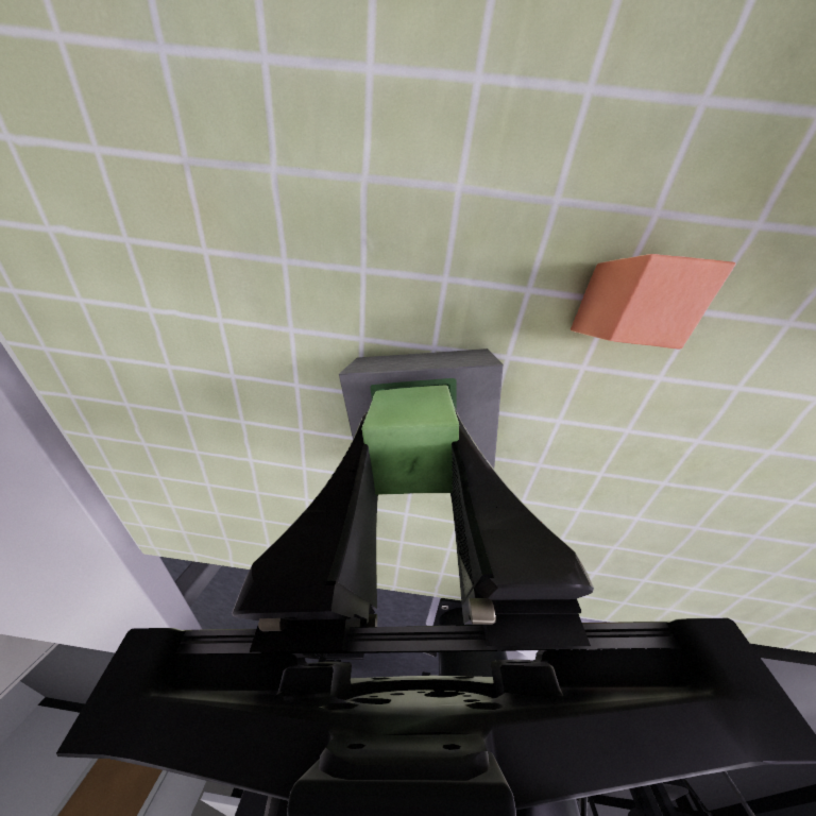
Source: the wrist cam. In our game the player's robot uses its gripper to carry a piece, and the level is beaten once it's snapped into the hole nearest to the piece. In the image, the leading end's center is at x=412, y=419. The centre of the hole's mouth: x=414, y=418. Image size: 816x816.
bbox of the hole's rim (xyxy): [374, 383, 451, 448]
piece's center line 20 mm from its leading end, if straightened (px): x=409, y=440
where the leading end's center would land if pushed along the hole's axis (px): x=414, y=408
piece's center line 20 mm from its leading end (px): x=412, y=440

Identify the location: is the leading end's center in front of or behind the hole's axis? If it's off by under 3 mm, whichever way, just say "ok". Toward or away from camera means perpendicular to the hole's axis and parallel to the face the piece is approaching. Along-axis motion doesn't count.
in front
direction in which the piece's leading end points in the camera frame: [0.02, -0.43, 0.90]

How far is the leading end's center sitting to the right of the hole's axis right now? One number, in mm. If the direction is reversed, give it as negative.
-1

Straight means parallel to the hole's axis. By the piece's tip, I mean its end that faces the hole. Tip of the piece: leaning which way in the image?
Left

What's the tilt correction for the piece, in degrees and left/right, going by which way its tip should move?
4° right
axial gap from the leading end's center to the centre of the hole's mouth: 12 mm

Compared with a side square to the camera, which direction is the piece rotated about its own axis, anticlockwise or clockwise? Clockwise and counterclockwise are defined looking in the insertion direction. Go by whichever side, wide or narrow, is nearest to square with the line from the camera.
anticlockwise
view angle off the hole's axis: 29°
